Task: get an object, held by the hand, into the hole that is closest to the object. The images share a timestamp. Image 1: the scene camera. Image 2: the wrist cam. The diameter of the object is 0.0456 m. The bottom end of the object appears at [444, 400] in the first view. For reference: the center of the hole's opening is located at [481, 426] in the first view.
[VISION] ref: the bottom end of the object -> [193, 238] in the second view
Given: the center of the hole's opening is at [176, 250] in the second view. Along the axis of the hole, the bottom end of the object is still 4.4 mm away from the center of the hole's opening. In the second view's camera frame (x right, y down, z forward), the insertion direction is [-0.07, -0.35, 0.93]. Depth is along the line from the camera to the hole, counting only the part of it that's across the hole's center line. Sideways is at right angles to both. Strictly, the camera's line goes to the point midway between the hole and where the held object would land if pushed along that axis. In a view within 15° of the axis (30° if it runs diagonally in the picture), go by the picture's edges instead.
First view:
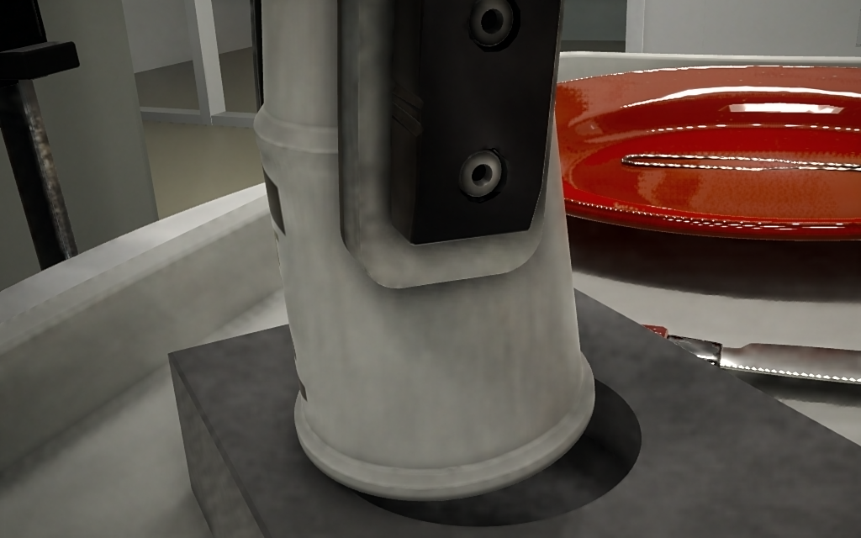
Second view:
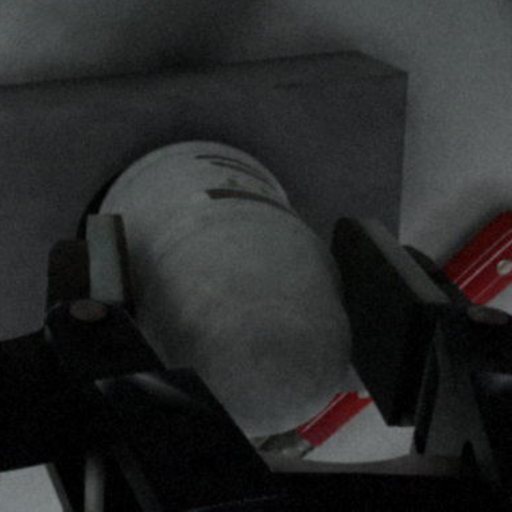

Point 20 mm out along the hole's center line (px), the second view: [194, 285]
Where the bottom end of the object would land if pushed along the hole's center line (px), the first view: [445, 425]
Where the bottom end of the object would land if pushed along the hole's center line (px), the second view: [189, 231]
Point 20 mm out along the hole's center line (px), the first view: [477, 308]
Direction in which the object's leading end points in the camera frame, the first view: [0.12, 0.88, 0.45]
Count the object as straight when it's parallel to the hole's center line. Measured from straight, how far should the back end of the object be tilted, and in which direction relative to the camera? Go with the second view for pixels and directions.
7°, away from the camera
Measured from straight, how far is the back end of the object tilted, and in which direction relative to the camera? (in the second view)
7°, toward the camera
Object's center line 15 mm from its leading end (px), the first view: [432, 316]
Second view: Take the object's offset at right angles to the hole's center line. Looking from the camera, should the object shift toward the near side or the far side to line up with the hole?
Far side
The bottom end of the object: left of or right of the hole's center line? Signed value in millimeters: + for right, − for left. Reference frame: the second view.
4.8
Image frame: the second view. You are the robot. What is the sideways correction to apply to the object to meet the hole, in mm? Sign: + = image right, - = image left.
-4.8 mm
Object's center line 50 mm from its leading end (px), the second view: [238, 315]
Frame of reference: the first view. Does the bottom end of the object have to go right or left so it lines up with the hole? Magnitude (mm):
Right, 5.5 mm
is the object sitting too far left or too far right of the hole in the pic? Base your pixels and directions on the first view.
too far left
